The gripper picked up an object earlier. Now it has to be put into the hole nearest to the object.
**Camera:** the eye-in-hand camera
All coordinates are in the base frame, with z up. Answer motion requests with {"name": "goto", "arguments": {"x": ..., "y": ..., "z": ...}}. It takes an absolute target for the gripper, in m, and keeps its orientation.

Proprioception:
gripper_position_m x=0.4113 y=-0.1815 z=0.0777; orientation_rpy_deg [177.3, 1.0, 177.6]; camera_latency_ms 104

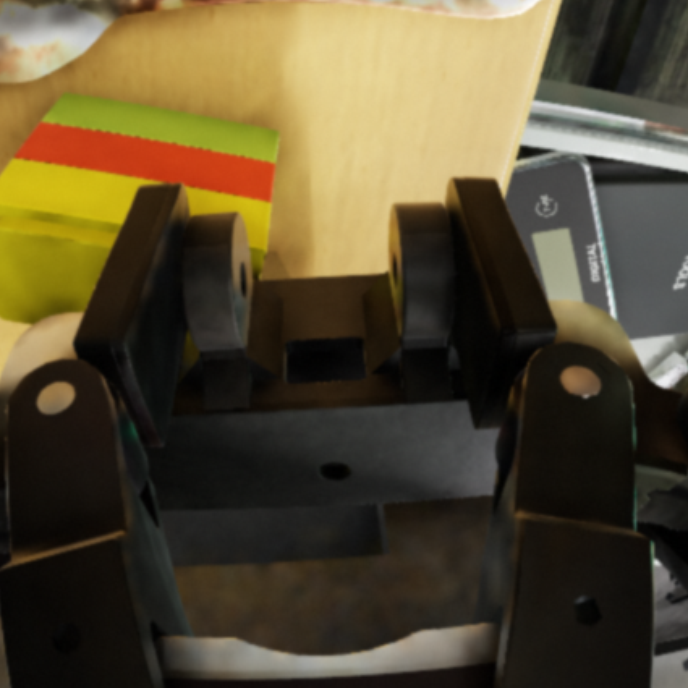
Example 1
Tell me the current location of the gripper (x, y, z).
x=0.4113 y=-0.1815 z=0.0777
